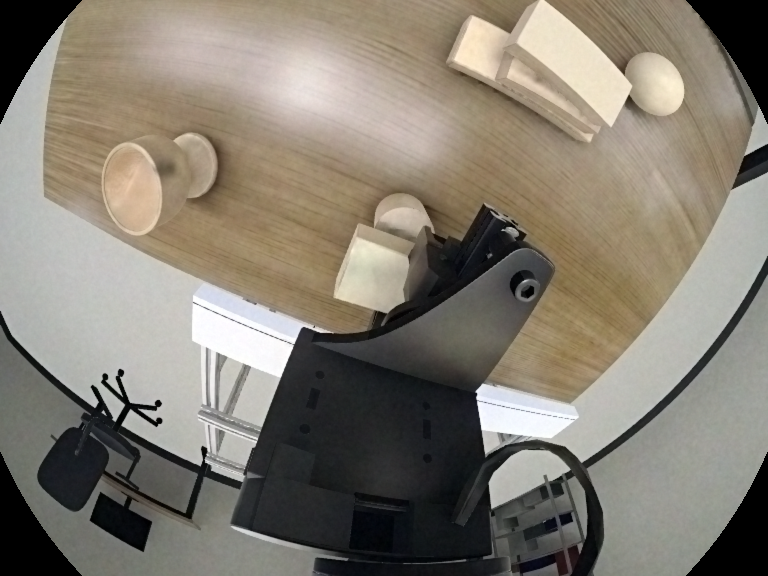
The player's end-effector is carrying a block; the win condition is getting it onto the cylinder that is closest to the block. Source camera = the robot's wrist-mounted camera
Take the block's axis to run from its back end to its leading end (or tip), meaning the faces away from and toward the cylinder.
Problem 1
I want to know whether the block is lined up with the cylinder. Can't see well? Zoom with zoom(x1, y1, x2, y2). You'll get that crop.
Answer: zoom(350, 140, 550, 340)
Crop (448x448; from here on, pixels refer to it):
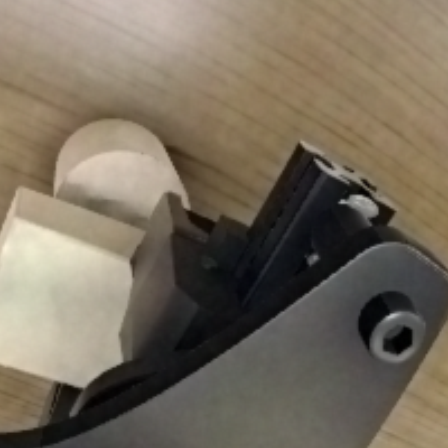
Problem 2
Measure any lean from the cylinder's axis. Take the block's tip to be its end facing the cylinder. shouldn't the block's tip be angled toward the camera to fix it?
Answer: no
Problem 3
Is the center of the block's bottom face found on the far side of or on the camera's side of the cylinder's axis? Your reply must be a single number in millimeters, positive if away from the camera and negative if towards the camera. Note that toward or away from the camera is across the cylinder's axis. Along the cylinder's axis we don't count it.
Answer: 12.5
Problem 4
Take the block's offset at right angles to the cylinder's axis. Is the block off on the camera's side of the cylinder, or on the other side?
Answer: the other side
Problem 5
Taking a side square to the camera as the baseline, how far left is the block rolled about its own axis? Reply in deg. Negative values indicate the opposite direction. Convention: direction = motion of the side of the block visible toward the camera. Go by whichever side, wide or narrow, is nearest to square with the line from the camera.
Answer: -34
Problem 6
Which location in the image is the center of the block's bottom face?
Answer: (135,299)
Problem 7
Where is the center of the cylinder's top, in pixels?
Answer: (122,216)
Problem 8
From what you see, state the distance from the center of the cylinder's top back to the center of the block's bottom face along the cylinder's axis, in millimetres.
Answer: 14.2 mm
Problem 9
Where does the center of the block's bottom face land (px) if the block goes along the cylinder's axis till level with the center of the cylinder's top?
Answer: (129,267)
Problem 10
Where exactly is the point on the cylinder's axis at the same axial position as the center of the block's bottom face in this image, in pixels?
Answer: (127,244)
